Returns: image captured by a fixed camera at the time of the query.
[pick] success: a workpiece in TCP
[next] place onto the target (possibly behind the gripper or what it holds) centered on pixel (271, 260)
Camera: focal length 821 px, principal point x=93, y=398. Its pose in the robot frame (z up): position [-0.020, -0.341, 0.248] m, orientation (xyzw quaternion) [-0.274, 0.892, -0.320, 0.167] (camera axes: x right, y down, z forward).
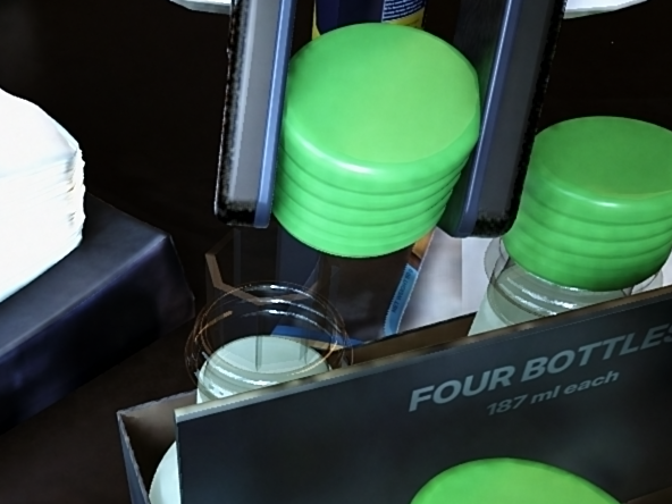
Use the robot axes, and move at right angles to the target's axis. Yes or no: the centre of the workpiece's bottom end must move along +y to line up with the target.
yes
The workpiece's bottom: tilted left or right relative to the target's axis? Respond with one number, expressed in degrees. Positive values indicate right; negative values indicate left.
-6
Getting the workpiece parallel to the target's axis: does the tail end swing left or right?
left
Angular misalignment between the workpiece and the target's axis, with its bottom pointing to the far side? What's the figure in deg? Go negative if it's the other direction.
16
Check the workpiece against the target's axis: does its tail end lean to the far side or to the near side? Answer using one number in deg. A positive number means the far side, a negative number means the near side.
-16
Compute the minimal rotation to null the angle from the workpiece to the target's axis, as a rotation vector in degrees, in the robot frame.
[13, 12, 0]
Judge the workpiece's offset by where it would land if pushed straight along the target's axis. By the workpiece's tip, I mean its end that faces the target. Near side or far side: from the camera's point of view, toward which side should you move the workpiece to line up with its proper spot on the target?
Near side
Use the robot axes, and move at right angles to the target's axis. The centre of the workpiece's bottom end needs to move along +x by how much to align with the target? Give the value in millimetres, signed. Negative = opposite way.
8.6
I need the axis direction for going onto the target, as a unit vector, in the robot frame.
[0.00, 0.00, -1.00]
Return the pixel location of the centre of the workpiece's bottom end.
x=352, y=185
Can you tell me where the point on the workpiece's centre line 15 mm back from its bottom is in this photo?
x=376, y=107
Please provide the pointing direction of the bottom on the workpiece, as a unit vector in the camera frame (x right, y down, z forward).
[0.08, 0.42, 0.91]
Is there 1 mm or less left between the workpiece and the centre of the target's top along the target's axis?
no
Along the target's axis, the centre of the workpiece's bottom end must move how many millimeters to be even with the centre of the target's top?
12.0 mm
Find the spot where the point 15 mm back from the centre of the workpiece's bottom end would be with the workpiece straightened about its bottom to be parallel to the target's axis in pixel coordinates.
x=365, y=85
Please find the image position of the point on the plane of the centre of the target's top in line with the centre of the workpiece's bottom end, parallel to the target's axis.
x=343, y=253
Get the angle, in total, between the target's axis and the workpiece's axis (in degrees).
17 degrees
